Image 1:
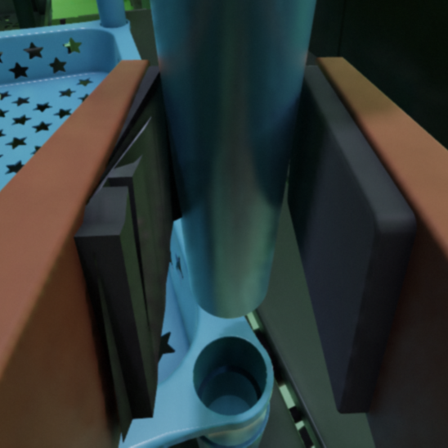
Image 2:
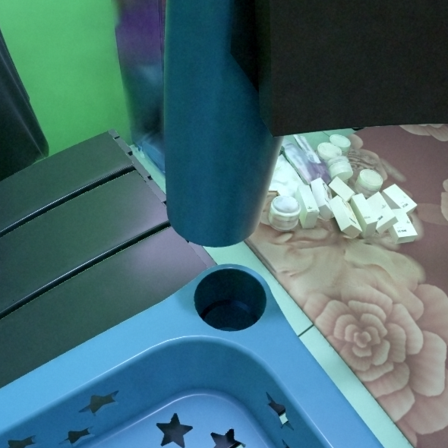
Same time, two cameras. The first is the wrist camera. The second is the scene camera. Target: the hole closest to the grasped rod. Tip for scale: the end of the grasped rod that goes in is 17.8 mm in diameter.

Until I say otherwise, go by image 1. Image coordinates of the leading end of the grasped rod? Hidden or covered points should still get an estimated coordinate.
(229, 282)
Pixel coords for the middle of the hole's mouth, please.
(229, 372)
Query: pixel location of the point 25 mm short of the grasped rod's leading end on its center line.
(230, 212)
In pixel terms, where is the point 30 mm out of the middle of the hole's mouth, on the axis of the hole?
(231, 310)
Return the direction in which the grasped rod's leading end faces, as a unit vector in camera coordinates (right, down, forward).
[-0.02, 0.76, 0.65]
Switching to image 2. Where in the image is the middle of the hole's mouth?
(230, 298)
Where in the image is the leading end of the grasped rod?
(213, 215)
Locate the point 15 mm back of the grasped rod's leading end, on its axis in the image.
(221, 150)
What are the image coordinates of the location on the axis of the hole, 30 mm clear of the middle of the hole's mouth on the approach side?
(235, 221)
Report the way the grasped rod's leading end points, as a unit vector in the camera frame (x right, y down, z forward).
[-0.16, 0.54, 0.83]
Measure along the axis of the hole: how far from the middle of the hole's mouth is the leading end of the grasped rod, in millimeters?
33.4 mm
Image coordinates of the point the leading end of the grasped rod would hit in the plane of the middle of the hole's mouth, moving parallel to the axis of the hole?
(213, 302)
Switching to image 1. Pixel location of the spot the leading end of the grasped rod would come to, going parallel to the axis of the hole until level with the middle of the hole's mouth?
(228, 354)
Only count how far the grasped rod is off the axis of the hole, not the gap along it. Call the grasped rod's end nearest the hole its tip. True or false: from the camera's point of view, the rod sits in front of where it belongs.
False
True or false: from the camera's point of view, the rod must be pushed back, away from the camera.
False
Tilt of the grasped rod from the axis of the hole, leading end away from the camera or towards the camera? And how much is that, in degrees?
4° away
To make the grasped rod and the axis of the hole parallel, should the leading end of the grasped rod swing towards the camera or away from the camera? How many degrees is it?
4° towards
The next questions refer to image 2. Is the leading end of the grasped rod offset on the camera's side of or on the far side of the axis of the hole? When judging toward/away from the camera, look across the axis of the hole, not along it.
camera's side
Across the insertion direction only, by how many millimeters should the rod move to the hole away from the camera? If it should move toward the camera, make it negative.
+1.6 mm
